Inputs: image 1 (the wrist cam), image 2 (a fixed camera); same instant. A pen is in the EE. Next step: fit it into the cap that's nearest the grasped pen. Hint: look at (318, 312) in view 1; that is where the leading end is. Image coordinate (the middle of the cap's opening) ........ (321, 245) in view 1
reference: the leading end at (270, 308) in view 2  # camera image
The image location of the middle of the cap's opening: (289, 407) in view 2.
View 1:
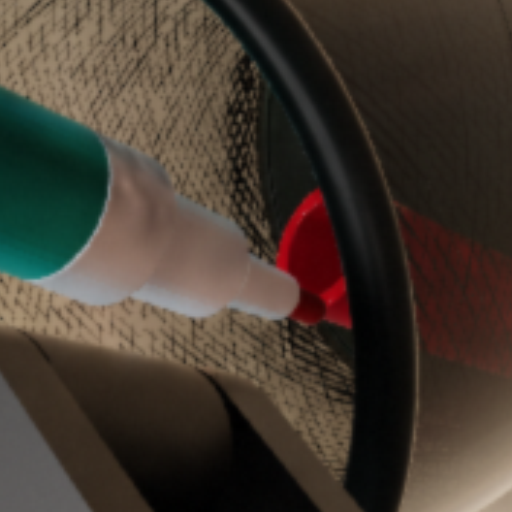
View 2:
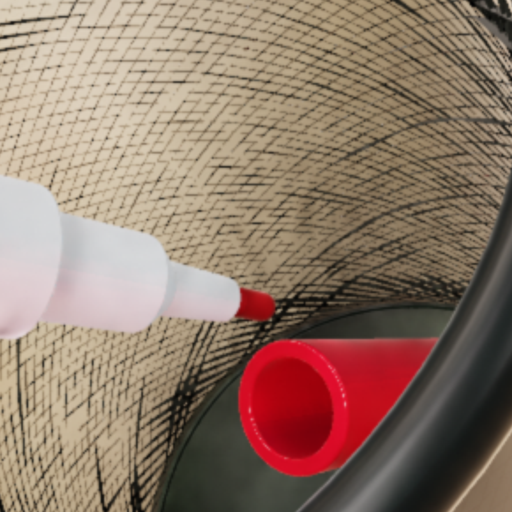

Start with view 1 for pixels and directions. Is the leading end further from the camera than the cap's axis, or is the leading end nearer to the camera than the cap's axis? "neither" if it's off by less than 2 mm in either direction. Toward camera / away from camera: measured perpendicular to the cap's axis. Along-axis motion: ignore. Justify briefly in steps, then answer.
View 1: leading end at (318, 312), cap at (321, 245)
View 2: leading end at (270, 308), cap at (289, 407)
Let g be the gap along the axis, d the offset away from view 1's camera, and s the offset downward in view 1
s ≈ 7.3 mm
In view 1 it looks -2.8 mm out along the axis: 0.78 g + 0.62 d - 0.02 s = -2.8
In view 2 it looks -11.9 mm across the axis (down is positive): 0.94 d - 0.35 s = -11.9
Solving: g = 4.5 mm, d = -9.9 mm
So: Nearer
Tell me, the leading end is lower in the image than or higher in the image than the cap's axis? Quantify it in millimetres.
7.3 mm lower
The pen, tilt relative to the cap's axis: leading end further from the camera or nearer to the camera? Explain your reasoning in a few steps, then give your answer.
If it were straight, the pen would be seen about 51° from end-on
It's seen about 40° from end-on
Its rear end leans 51 - 40 = 11° nearer to the camera, so its leading end points further from the camera
So: Further
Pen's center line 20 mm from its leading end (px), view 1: (208, 267)
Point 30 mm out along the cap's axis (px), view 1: (127, 164)
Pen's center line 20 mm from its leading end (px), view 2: (136, 282)
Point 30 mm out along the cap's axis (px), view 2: (104, 432)
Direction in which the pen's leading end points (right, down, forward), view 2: [0.84, 0.17, 0.51]
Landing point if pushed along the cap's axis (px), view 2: (293, 307)
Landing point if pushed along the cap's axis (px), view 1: (346, 322)
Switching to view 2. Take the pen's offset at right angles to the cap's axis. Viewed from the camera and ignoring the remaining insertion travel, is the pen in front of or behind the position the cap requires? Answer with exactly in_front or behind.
in_front
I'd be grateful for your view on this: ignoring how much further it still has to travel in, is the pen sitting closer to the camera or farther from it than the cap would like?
closer
